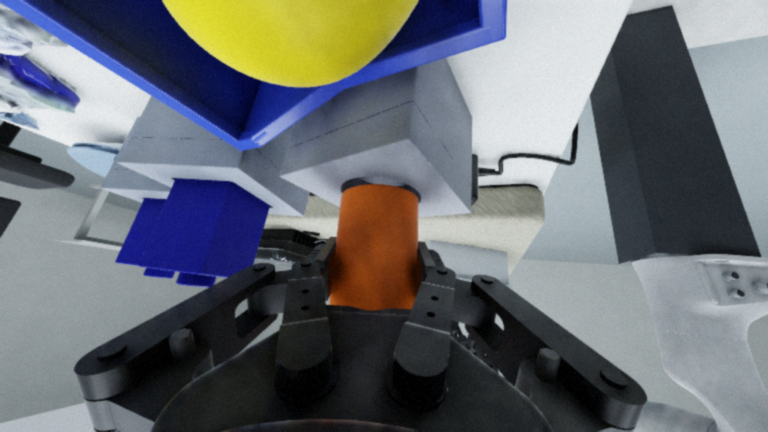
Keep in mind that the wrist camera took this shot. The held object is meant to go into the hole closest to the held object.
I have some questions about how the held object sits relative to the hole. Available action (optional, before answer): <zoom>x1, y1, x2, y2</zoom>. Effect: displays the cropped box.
<zoom>260, 100, 500, 340</zoom>
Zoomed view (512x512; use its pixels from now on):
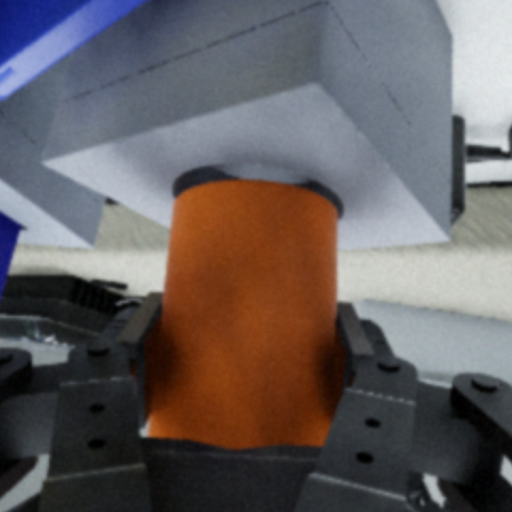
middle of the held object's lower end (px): (255, 213)
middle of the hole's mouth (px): (257, 204)
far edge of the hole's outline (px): (253, 232)
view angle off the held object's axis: 69°
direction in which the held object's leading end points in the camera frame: [0.05, -0.95, 0.30]
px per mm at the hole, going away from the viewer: 1.2
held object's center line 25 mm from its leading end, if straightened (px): (244, 295)
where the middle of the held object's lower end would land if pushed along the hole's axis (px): (257, 198)
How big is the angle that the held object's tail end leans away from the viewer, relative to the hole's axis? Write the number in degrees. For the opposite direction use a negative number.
+1
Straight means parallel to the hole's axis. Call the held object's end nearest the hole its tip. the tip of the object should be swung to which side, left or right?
right
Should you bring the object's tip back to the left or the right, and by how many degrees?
The right, 4°
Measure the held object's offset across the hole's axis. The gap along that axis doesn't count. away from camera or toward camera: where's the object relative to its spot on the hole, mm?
toward camera, 4.9 mm
